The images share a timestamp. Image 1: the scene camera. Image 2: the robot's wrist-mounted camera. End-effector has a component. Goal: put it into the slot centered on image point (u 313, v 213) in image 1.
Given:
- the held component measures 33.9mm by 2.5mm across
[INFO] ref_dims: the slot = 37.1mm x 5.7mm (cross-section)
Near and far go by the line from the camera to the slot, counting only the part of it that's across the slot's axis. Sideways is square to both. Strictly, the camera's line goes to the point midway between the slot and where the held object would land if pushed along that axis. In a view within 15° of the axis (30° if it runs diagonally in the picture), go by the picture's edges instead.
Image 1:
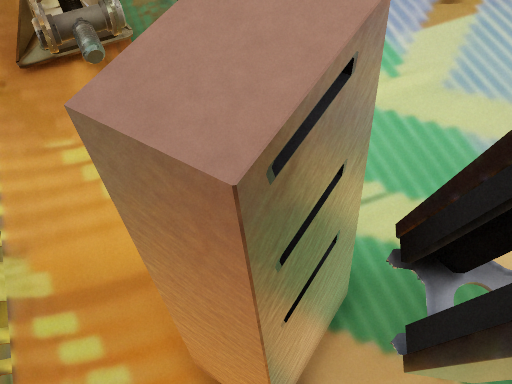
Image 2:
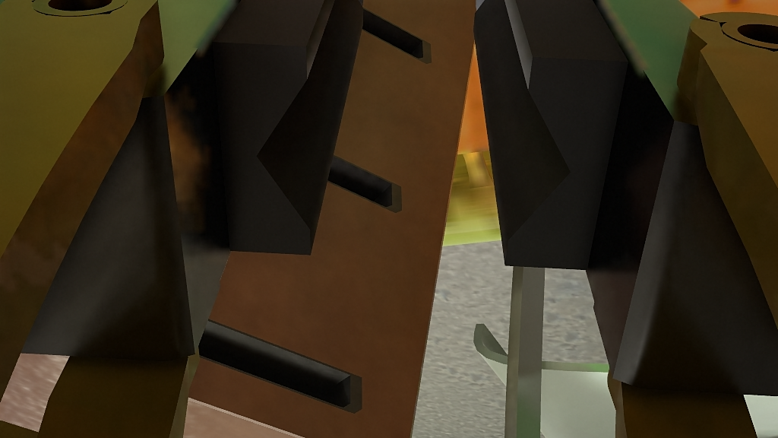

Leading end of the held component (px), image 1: [388, 299]
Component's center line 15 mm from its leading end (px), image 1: [441, 303]
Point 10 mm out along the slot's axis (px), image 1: [345, 228]
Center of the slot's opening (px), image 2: [305, 156]
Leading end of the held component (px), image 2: [418, 16]
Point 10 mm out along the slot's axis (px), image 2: [328, 128]
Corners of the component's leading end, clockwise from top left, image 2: [337, 8], [503, 15], [503, 24], [336, 16]
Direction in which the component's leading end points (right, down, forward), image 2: [-0.01, 0.64, 0.76]
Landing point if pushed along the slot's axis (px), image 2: [350, 103]
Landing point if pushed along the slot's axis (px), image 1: [304, 256]
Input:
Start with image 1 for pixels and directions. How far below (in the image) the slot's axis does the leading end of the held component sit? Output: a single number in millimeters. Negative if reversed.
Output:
+12.5
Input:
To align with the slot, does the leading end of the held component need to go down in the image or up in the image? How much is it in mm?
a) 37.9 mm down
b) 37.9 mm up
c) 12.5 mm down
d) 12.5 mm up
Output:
d
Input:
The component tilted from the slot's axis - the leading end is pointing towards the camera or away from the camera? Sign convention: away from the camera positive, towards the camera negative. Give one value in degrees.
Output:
-19
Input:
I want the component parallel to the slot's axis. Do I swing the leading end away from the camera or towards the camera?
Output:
Away
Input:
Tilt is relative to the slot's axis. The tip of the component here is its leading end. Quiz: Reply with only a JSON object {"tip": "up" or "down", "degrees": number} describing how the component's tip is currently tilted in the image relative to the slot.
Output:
{"tip": "down", "degrees": 22}
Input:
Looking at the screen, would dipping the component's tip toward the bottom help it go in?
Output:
No
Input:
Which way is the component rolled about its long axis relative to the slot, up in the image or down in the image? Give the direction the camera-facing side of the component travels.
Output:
Down
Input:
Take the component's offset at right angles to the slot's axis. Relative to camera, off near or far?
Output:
Far
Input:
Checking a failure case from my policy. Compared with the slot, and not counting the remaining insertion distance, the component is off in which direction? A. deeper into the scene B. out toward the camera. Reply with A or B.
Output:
A
